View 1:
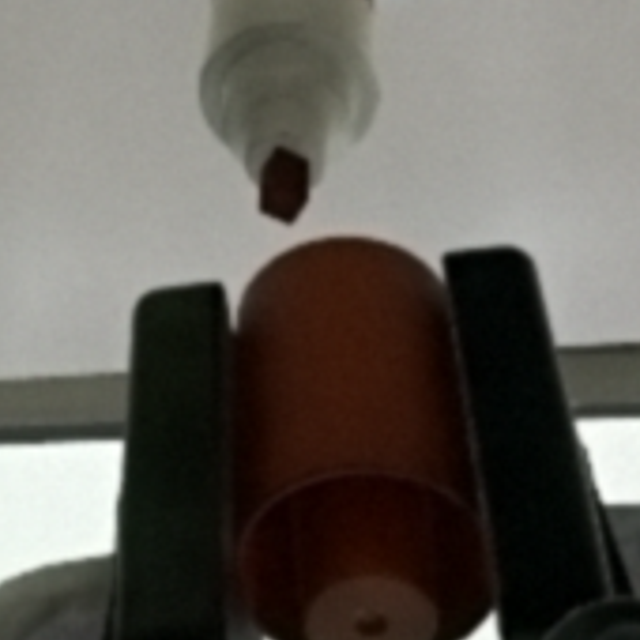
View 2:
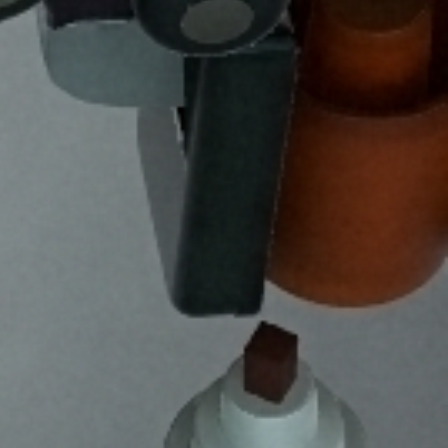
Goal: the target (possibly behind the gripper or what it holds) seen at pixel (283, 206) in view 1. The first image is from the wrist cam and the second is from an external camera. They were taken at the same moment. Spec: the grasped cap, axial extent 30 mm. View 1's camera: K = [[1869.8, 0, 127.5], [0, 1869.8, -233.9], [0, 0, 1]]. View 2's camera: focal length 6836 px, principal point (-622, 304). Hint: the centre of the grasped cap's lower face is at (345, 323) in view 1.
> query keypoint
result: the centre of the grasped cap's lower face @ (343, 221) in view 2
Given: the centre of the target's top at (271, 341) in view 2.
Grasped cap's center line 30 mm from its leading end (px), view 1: (369, 620)
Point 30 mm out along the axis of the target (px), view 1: (271, 455)
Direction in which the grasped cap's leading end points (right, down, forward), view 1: [0.05, -0.40, 0.92]
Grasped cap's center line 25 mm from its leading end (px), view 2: (369, 29)
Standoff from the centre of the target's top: 15.9 mm
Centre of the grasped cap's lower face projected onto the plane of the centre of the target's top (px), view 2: (338, 333)
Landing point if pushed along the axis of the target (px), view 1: (345, 202)
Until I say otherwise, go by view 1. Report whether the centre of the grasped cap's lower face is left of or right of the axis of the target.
Right
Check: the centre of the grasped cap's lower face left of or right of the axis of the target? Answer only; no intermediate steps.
Right
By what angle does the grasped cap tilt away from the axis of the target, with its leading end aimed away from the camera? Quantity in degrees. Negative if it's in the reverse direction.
1
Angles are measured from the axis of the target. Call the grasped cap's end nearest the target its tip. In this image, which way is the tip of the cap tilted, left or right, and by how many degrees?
Left, 3 degrees
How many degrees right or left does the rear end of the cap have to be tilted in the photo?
3° left.
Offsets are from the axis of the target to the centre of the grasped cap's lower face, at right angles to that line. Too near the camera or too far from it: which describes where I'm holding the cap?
Too near the camera.
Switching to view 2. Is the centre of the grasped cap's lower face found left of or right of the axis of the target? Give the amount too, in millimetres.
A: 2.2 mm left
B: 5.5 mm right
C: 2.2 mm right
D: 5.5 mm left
B
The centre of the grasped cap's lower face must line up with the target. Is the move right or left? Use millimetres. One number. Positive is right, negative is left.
-5.5
